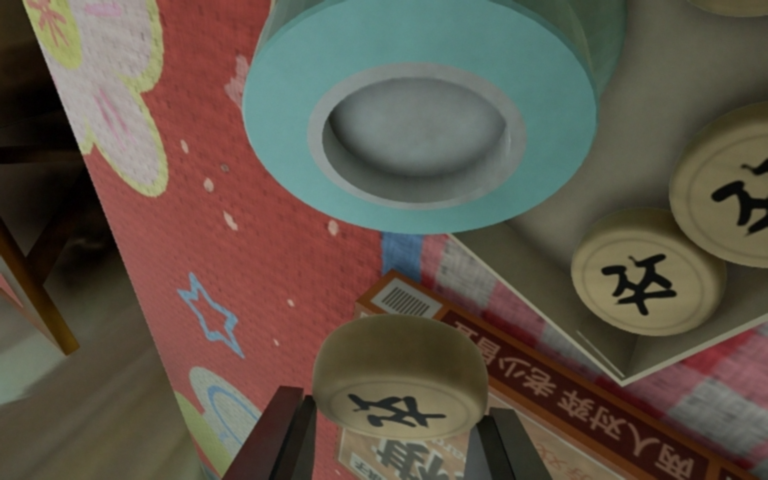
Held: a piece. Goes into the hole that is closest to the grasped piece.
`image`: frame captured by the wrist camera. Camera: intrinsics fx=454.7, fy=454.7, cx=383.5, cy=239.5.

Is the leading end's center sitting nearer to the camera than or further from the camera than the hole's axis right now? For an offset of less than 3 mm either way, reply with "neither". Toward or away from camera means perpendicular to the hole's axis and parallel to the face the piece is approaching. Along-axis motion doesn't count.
further

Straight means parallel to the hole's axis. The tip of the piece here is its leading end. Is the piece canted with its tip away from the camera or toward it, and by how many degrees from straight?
Tip away from the camera, 13°

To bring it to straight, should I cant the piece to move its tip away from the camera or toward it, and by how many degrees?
Tip toward the camera, 13°

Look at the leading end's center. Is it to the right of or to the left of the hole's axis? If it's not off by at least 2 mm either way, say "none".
none

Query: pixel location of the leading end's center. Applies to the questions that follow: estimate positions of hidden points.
(401, 351)

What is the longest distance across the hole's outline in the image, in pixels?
188 px

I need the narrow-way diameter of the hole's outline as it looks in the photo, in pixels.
125 px

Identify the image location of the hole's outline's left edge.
(322, 146)

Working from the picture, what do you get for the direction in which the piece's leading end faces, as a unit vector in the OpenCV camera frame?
[0.09, -0.74, 0.67]

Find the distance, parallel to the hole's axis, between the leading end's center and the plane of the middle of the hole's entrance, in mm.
28 mm

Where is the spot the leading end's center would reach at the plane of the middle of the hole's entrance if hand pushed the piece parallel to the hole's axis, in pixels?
(409, 217)
